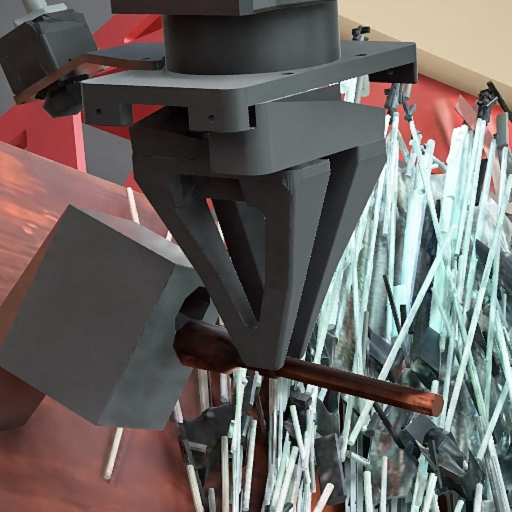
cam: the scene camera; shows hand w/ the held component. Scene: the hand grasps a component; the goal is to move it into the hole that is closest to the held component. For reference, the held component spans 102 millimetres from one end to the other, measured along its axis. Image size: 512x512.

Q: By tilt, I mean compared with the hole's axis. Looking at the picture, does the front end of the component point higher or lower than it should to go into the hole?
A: lower
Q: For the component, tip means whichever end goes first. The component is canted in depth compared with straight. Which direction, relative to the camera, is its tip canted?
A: Away from the camera
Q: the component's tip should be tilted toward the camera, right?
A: yes
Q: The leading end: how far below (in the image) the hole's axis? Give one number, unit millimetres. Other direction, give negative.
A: 10.4
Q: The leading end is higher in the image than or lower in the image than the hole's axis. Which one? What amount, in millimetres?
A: 10.4 mm lower
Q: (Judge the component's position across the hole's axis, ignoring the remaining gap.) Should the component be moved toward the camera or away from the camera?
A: away from the camera
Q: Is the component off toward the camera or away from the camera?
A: toward the camera
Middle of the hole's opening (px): (192, 311)
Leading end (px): (183, 340)
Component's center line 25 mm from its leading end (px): (241, 355)
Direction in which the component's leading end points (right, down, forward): [-0.81, -0.18, 0.56]
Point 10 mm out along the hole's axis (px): (214, 324)
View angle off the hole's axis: 63.2°
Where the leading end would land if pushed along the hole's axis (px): (167, 331)
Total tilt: 16.1°
